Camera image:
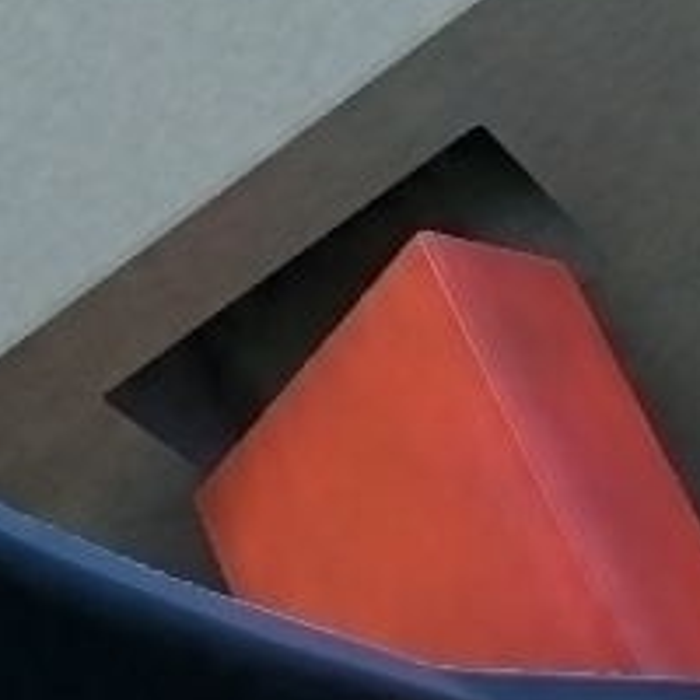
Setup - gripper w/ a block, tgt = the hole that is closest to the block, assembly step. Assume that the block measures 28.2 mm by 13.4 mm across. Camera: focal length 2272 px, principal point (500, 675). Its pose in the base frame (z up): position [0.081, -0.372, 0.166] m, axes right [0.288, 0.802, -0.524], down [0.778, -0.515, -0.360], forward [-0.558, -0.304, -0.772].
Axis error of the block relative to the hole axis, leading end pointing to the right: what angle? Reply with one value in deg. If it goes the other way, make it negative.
-4
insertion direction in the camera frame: [-0.29, -0.78, 0.56]
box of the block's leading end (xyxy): [188, 224, 566, 512]
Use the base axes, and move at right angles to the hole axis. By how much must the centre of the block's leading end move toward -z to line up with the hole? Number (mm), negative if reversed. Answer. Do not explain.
0.4
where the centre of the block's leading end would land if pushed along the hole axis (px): (354, 327)
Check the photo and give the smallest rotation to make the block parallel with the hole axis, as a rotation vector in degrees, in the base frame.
[0, -10, 0]
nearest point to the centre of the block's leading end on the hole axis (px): (378, 381)
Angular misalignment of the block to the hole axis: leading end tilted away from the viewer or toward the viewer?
toward
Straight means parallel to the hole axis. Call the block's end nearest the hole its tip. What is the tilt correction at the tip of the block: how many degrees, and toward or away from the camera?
9° away from the camera
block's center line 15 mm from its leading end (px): (454, 556)
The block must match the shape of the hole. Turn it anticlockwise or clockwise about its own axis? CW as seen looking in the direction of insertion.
clockwise
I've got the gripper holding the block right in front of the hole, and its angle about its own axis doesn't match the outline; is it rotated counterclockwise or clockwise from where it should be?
It's rotated 21° counterclockwise from where it should be.
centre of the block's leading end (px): (373, 380)
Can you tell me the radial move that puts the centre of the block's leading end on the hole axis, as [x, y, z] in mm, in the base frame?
[0.0, 0.2, -0.4]
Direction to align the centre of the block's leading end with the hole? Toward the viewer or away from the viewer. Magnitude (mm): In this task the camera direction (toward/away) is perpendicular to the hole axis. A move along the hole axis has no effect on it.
0.3 mm away
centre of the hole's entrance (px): (359, 328)
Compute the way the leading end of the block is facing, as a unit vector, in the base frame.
[-0.99, 0.00, 0.17]
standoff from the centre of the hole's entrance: 5.2 mm
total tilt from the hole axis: 10°
